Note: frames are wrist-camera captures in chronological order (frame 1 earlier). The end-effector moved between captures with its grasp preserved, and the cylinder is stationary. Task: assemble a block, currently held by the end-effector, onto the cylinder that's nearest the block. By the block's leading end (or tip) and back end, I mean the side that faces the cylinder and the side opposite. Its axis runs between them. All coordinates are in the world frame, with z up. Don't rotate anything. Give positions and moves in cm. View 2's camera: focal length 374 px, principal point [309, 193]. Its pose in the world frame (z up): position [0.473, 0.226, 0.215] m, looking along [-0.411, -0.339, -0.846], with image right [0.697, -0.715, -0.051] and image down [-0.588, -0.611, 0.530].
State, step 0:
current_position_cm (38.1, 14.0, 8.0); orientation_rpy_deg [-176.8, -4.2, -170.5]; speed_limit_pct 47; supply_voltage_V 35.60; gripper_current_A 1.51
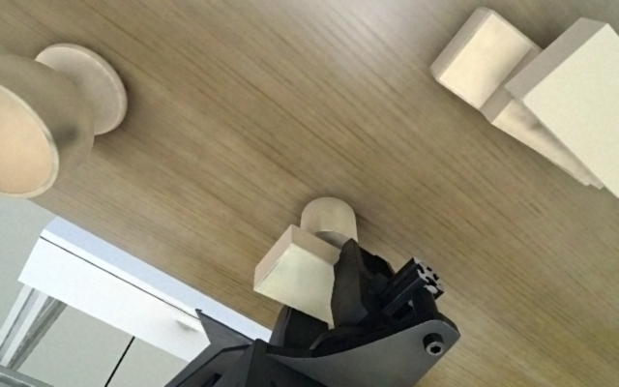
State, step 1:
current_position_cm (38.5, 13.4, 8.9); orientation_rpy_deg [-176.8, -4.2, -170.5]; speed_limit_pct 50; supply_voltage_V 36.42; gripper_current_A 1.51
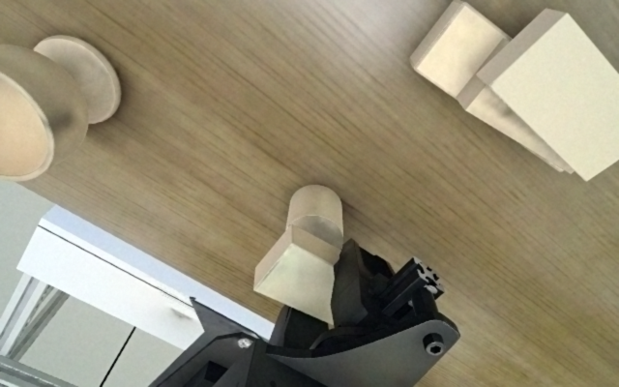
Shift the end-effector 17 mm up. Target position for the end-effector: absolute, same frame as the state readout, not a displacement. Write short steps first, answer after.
Now at (38.5, 13.4, 8.9)
Move by (0.0, 0.0, 1.7)
x: 38.5 + 0.0 = 38.5
y: 13.4 + 0.0 = 13.4
z: 8.9 + 1.7 = 10.6
=> (38.5, 13.4, 10.6)
